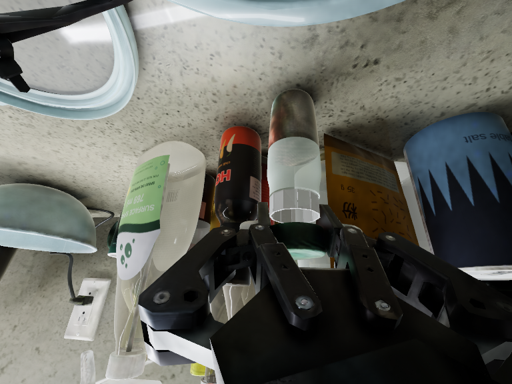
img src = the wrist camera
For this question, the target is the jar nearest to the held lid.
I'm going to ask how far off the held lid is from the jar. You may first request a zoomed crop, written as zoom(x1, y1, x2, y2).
zoom(230, 170, 340, 280)
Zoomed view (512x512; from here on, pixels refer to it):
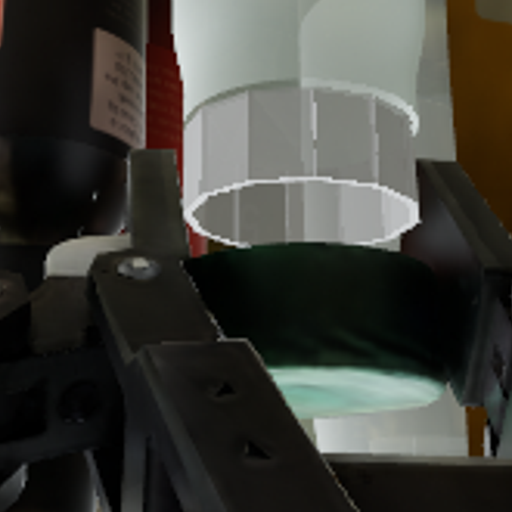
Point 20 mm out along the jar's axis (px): (303, 348)
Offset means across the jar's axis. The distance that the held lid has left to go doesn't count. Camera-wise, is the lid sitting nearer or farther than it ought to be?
farther
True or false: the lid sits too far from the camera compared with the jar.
True
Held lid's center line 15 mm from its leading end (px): (302, 381)
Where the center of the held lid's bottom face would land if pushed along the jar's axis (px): (295, 224)
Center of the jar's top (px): (300, 217)
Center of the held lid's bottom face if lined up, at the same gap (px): (302, 276)
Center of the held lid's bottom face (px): (297, 281)
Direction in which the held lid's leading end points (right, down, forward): [0.02, -0.90, 0.43]
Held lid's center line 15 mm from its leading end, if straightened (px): (299, 381)
